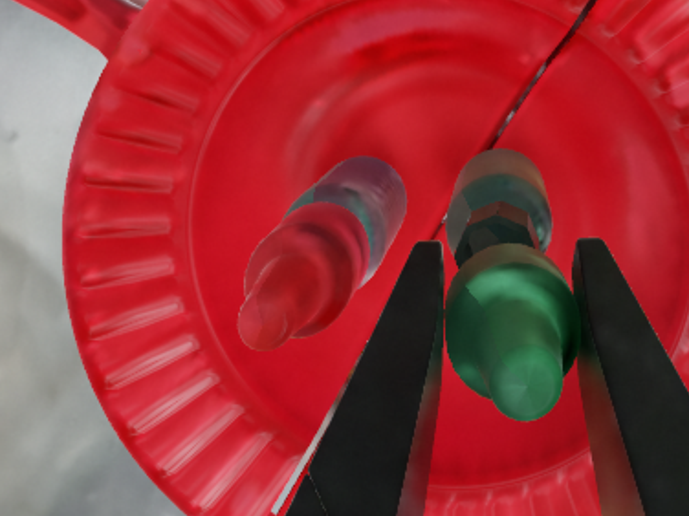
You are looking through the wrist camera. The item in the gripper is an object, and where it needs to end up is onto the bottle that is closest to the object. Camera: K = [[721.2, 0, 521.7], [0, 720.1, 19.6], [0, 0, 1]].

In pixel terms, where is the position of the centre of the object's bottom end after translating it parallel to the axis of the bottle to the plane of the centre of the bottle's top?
(511, 266)
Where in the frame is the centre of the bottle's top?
(495, 257)
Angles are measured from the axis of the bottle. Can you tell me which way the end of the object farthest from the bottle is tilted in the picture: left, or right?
Right
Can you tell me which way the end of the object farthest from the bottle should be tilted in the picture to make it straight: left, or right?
Left
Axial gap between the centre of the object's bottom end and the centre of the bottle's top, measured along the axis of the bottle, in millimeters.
19 mm
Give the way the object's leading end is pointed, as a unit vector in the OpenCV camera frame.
[-0.05, 0.09, 0.99]
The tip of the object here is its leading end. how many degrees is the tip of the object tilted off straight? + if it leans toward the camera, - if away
-5°
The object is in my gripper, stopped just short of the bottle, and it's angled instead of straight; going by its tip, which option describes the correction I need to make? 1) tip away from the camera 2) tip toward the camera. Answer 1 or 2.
2
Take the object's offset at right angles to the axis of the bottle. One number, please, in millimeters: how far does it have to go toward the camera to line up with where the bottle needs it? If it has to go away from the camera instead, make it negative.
+1 mm
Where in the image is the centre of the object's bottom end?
(507, 305)
